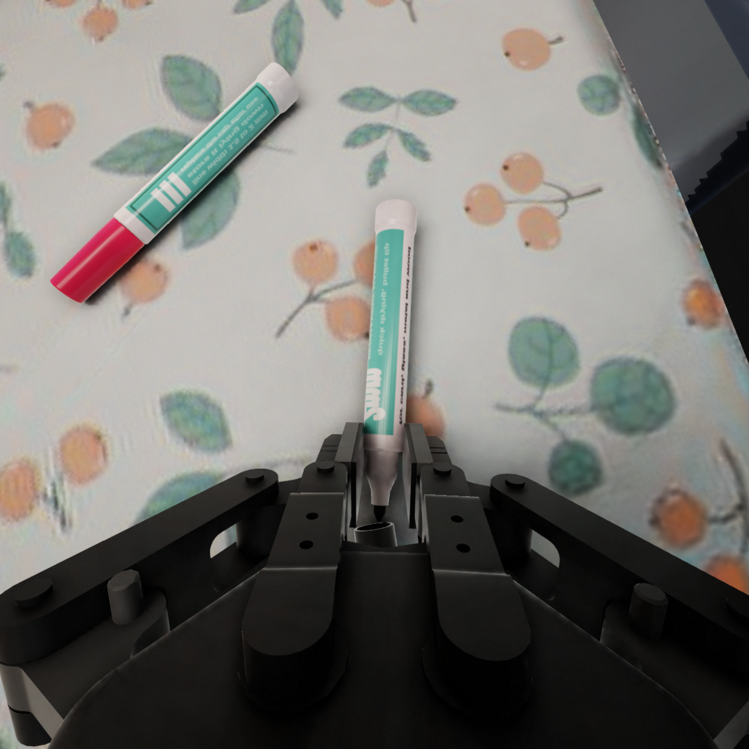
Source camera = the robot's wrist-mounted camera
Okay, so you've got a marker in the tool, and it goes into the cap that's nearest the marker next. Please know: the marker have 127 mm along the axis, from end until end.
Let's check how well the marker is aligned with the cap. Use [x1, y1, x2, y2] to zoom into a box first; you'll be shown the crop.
[300, 430, 420, 550]
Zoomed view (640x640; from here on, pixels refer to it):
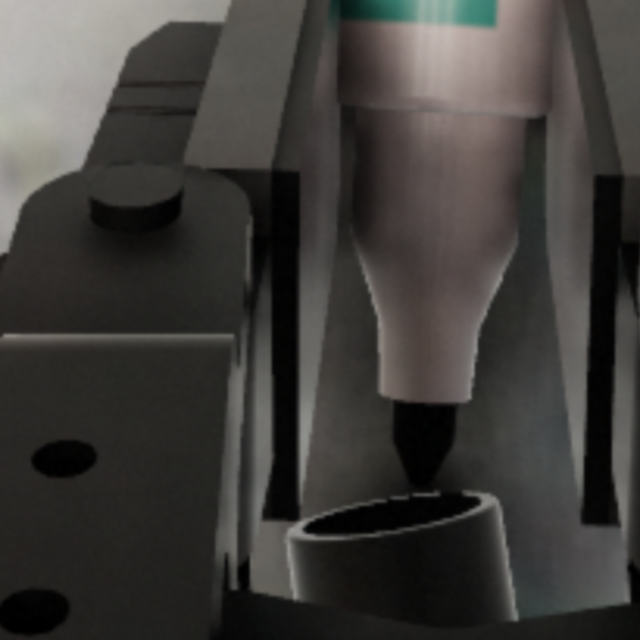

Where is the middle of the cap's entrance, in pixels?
[392, 514]

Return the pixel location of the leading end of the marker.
[420, 483]

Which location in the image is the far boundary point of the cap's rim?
[390, 499]

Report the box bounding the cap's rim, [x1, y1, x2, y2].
[302, 494, 481, 536]

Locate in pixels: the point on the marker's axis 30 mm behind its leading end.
[444, 54]

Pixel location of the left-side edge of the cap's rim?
[301, 529]

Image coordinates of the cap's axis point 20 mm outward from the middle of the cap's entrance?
[351, 226]

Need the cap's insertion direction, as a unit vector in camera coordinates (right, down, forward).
[0.15, 0.97, -0.20]

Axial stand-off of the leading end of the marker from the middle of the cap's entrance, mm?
1.8 mm

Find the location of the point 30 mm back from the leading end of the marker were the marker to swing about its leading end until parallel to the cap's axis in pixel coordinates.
[358, 58]

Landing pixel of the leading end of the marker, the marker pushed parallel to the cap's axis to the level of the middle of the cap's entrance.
[424, 510]

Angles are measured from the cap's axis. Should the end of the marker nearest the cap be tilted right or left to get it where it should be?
right

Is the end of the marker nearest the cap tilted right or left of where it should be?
left

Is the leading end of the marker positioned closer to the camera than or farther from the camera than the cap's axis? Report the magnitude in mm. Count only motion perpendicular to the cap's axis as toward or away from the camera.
closer, 0.3 mm

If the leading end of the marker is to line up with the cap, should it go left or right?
left

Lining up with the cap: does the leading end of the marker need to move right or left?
left
